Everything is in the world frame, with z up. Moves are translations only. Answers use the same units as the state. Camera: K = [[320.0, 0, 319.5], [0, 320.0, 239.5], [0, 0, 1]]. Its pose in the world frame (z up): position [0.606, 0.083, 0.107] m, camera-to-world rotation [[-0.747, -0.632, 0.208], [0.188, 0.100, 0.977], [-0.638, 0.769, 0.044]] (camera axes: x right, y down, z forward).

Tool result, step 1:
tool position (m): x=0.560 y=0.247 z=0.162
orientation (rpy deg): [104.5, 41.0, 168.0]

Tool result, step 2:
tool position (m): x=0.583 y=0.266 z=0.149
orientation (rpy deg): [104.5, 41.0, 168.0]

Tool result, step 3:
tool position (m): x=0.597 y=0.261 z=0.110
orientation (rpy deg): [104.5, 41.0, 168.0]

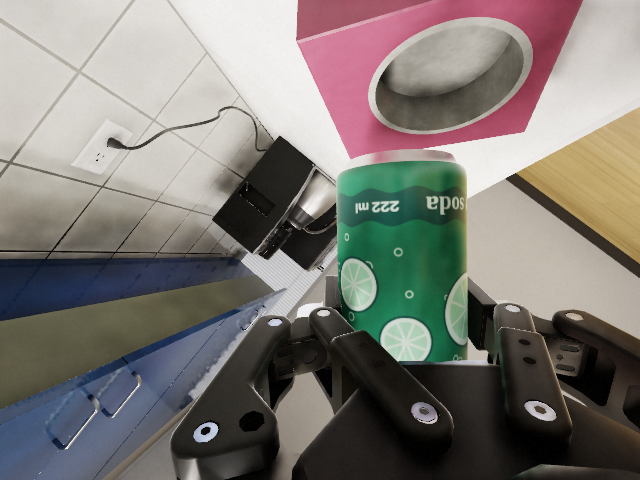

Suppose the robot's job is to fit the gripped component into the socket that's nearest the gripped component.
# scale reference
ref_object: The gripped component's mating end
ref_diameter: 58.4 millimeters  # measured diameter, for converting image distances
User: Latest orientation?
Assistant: [104.5, 41.0, 168.0]
